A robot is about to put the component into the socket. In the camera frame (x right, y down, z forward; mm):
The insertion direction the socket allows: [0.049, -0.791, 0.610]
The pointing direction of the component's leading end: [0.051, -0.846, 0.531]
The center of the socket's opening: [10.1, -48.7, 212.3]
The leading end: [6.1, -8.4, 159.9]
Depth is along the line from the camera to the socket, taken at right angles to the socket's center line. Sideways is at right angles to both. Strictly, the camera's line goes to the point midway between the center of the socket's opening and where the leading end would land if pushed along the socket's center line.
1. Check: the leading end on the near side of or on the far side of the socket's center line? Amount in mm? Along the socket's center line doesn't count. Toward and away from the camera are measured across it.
Near side, 17 mm
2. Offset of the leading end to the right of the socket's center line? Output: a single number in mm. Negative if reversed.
-1
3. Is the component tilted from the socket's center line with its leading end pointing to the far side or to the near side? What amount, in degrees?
Near side, 5 degrees
